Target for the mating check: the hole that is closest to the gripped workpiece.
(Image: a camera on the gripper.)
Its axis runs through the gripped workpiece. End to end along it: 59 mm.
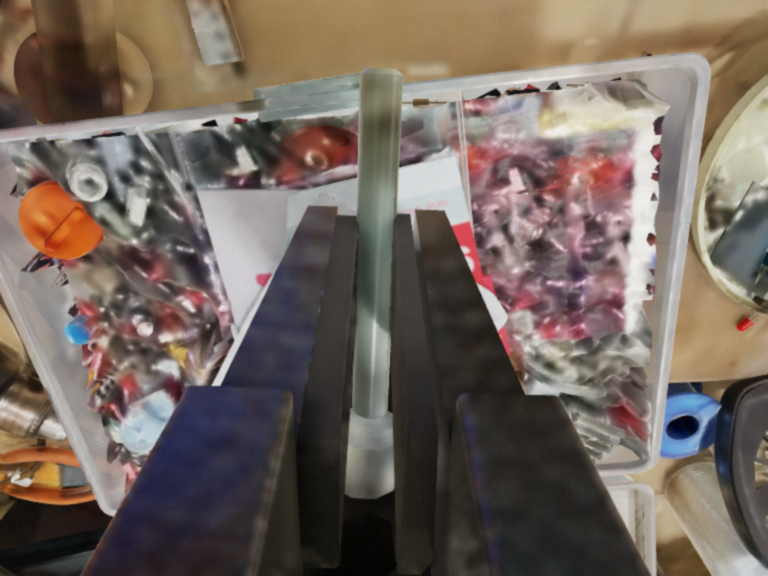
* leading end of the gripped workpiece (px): (363, 482)
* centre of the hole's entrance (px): (353, 548)
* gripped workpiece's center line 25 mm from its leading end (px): (373, 333)
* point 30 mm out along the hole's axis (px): (326, 378)
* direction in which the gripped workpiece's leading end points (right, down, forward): [-0.07, 0.94, 0.34]
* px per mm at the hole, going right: 6.9
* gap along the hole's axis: 6.0 mm
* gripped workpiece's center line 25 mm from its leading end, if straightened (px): (345, 341)
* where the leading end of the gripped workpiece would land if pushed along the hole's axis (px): (367, 511)
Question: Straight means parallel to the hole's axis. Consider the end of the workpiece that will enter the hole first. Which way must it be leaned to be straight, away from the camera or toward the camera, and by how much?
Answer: Away from the camera, 4°
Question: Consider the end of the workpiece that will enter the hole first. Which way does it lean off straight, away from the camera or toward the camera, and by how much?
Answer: Toward the camera, 4°
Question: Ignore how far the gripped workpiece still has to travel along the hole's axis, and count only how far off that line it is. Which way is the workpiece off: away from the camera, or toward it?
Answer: away
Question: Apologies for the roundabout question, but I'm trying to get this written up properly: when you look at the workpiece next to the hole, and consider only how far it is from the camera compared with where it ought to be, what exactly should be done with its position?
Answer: Move it closer to the camera
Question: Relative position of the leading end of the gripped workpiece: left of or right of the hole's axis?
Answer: right
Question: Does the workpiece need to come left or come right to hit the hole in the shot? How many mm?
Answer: Left, 3.0 mm
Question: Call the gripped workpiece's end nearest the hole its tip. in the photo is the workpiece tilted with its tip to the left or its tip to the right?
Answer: left
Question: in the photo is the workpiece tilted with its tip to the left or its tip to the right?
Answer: left
